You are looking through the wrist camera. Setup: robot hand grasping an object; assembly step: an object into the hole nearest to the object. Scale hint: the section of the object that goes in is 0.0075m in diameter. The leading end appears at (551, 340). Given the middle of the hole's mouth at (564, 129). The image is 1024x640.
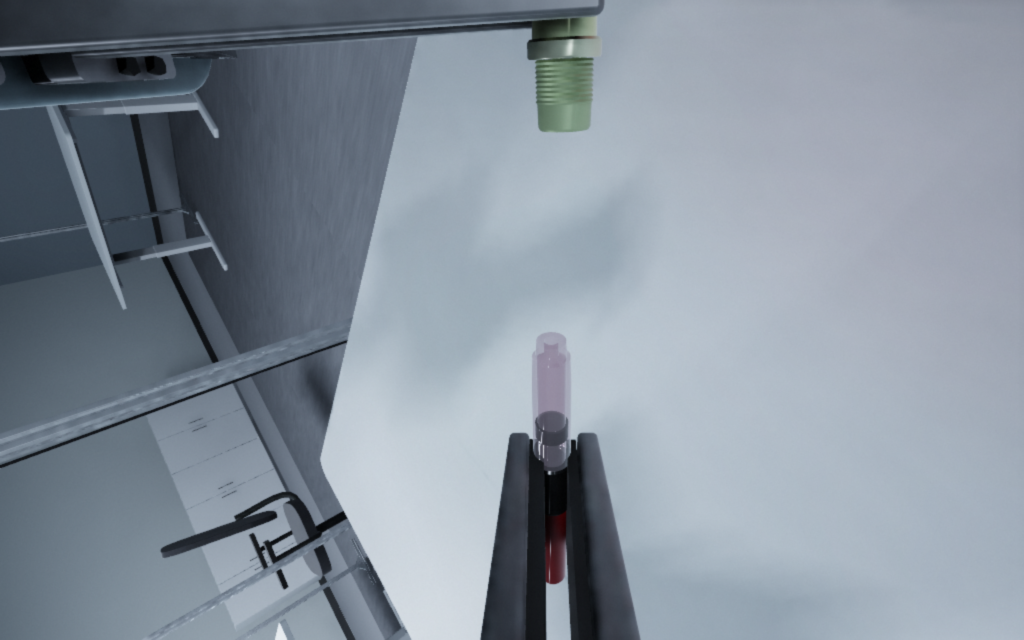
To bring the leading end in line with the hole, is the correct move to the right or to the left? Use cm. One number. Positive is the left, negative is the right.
-0.2
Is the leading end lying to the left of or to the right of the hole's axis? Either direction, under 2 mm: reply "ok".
Left
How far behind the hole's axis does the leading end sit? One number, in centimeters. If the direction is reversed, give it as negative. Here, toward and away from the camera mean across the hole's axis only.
-0.7
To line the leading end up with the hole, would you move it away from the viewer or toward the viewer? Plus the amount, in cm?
0.7 cm away
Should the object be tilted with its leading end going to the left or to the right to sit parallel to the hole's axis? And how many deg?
0°
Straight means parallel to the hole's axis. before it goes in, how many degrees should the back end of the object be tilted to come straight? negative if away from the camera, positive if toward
+6°
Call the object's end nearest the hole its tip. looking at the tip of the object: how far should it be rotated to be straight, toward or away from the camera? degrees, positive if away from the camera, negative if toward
+6°
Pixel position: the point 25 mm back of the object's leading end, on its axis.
(551, 441)
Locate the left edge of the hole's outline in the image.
(541, 130)
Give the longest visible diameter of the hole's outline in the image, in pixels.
44
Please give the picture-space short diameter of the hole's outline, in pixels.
5
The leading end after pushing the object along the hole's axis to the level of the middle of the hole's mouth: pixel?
(548, 135)
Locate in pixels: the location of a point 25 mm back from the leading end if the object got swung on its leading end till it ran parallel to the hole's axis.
(552, 451)
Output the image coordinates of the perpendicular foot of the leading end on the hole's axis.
(564, 323)
